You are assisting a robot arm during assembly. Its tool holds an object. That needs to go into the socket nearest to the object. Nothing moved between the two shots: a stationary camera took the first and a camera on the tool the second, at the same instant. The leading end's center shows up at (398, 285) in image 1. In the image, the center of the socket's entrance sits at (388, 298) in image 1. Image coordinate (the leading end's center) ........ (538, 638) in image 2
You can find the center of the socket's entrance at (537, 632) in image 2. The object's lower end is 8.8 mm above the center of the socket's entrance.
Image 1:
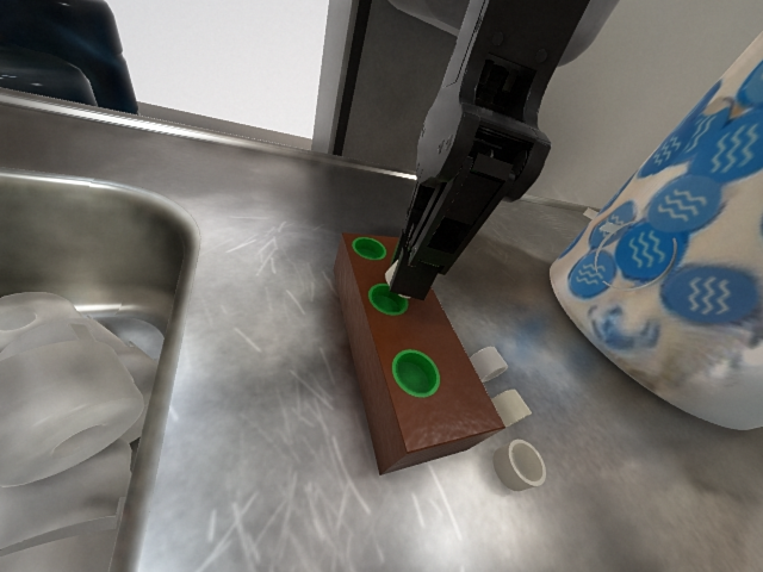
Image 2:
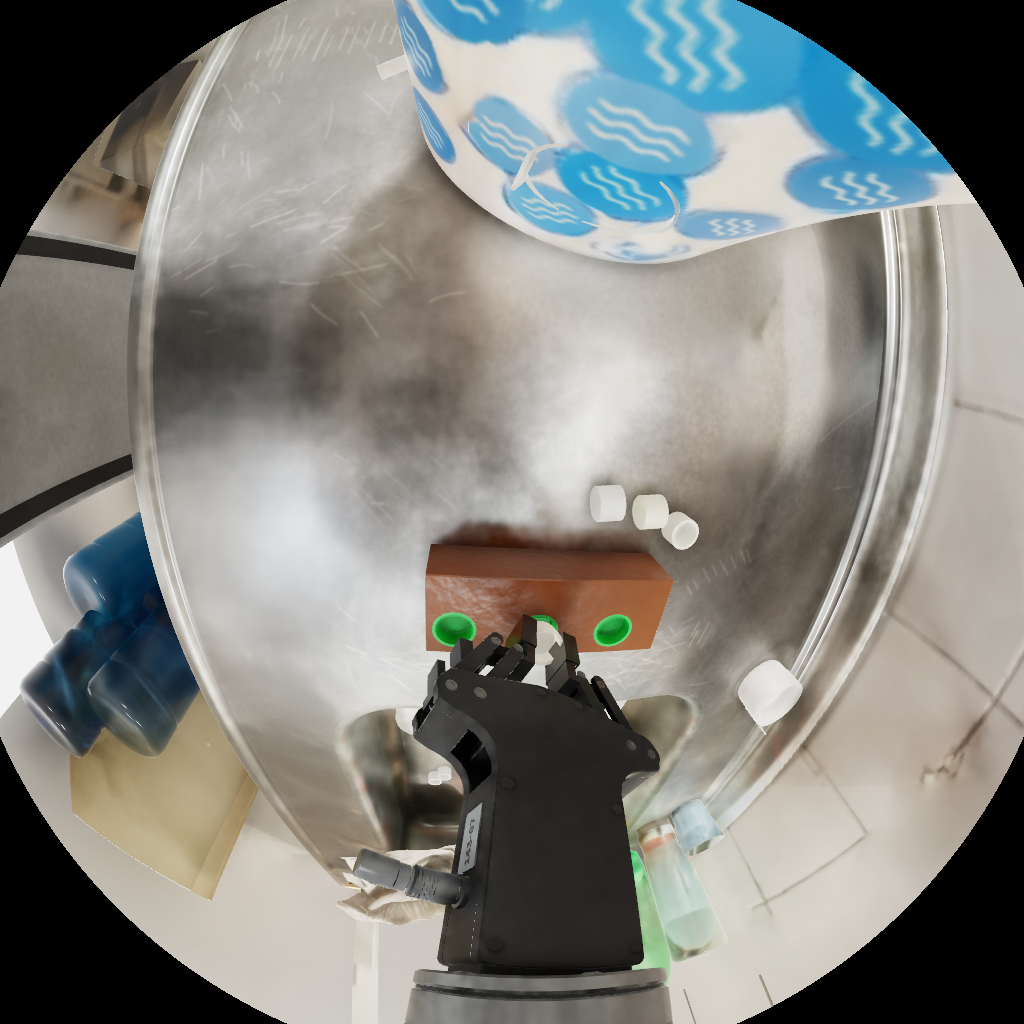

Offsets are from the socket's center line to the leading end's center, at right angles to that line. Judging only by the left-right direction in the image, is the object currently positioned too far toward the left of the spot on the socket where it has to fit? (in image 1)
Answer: No

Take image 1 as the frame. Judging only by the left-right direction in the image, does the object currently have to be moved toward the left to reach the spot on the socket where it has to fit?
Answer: Yes

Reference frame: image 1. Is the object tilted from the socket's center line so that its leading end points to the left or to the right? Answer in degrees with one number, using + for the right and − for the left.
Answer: -17

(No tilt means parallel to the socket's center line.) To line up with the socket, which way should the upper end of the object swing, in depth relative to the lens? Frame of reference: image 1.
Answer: Toward the lens

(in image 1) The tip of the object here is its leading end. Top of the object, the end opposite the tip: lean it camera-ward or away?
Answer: Camera-ward

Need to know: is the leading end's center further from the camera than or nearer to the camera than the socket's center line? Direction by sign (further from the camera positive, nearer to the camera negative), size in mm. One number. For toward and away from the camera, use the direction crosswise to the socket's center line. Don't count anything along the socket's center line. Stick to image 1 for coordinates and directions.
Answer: 2.9

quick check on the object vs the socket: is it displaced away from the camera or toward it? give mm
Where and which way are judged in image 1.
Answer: away from the camera, 2.9 mm
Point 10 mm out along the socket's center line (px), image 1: (394, 285)
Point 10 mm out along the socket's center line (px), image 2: (540, 644)
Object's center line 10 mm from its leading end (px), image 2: (542, 644)
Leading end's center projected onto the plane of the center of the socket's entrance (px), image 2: (535, 627)
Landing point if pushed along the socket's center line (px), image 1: (392, 296)
